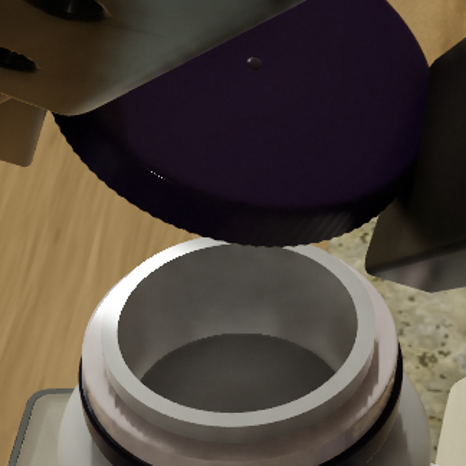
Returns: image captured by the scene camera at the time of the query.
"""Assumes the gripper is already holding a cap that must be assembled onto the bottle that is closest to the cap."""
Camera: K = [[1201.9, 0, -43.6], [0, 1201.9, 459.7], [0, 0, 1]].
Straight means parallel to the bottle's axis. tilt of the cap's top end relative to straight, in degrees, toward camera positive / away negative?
+8°

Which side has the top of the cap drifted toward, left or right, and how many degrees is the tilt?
Right, 21°

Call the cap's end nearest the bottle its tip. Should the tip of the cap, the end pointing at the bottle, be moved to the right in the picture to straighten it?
Yes

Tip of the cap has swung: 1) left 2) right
1
